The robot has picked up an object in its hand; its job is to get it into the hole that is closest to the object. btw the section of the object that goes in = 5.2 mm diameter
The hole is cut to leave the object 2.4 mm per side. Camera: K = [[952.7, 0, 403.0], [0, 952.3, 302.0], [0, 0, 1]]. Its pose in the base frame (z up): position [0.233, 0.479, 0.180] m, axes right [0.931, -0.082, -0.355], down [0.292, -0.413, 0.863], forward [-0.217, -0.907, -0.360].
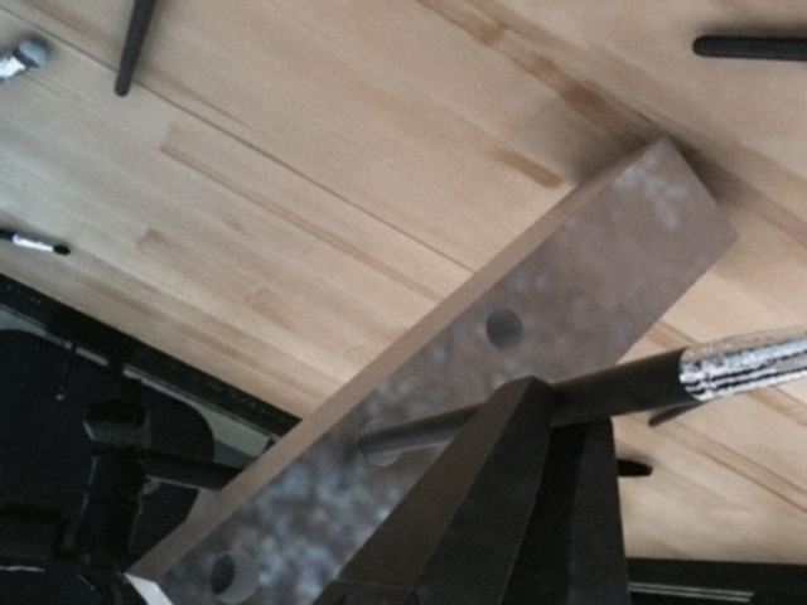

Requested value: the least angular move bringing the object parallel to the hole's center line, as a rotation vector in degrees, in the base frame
[0, 0, 0]
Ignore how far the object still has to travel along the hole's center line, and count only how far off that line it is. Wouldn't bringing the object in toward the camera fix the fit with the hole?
No
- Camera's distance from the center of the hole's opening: 20.5 cm
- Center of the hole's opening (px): [381, 441]
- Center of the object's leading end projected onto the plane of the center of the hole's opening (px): [362, 445]
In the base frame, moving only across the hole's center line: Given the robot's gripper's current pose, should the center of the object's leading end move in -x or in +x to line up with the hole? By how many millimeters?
+x, 3 mm
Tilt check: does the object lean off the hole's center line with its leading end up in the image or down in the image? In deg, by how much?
0 deg
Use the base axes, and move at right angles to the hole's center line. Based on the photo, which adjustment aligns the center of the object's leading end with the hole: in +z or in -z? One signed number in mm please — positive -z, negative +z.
2
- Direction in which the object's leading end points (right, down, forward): [-0.39, 0.21, 0.90]
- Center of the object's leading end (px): [364, 445]
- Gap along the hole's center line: 1 mm
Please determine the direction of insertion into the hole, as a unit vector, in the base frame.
[-0.50, -0.87, 0.00]
